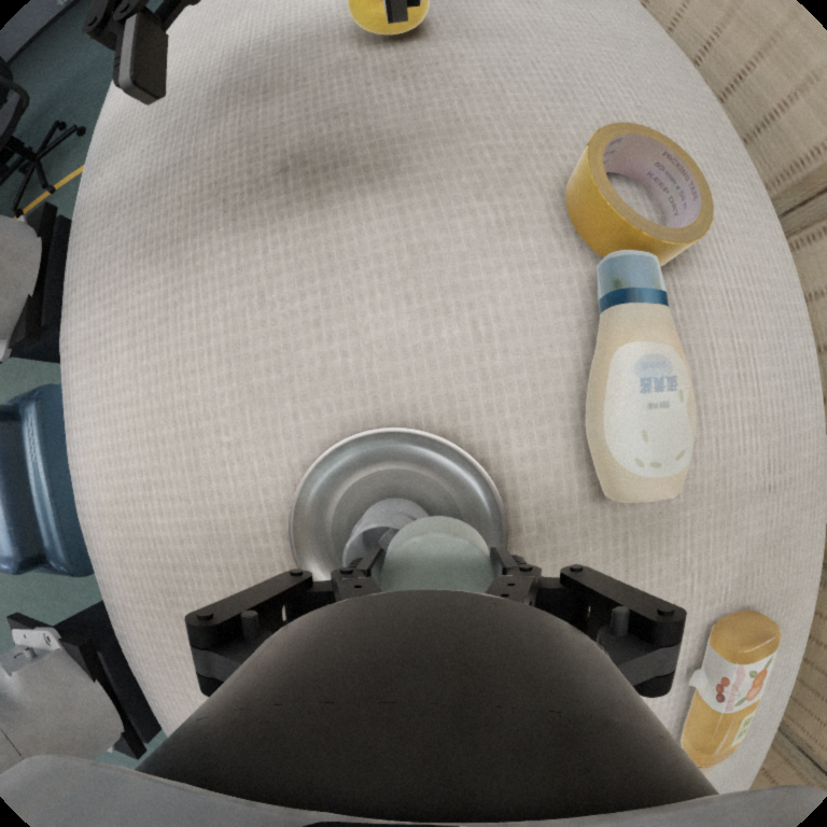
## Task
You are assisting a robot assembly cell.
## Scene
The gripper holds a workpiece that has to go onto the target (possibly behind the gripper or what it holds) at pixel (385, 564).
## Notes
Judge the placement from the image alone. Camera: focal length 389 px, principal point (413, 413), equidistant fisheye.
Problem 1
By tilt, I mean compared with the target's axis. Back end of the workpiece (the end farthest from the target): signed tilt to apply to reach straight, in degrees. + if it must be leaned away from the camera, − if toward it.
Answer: -6.0°
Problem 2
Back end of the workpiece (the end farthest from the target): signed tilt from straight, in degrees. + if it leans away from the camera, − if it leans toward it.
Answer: 6.0°
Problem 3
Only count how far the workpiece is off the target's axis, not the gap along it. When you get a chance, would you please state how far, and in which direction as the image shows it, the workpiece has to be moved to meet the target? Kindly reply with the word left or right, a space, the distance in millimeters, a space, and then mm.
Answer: left 25.7 mm
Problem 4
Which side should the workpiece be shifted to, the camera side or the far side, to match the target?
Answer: The far side, 8.2 mm.
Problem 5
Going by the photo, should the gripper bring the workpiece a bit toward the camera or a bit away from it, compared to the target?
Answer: A bit away from the camera, 8.2 mm.
